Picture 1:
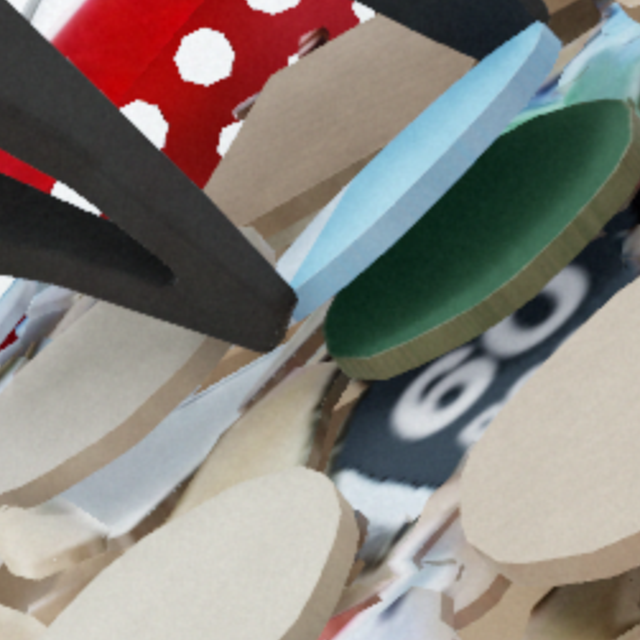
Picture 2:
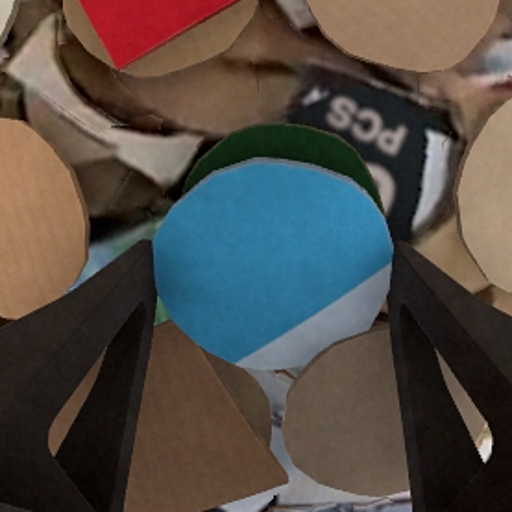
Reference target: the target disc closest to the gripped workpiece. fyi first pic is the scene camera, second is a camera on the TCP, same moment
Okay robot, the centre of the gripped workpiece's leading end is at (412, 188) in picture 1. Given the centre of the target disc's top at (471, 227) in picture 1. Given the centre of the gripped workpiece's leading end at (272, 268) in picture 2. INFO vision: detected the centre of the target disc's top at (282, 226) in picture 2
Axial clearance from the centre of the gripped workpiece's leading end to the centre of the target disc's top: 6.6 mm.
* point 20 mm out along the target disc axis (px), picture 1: (379, 113)
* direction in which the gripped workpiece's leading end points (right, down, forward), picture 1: [0.69, 0.71, 0.15]
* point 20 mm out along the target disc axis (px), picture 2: (285, 243)
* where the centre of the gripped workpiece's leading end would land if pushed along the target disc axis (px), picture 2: (272, 262)
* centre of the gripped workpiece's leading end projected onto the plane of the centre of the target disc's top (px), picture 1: (441, 224)
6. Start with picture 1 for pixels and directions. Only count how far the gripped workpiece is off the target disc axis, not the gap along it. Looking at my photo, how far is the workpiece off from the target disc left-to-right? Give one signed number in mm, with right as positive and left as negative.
-2.8 mm
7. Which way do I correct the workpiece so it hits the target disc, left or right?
right
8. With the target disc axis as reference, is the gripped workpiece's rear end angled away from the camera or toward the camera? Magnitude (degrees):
away, 10°
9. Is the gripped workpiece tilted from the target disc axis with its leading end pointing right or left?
right
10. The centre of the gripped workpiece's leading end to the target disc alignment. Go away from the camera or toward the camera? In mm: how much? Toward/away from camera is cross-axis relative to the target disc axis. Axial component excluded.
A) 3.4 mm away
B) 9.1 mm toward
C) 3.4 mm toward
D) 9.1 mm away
B
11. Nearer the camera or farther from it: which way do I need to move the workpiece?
Nearer the camera.
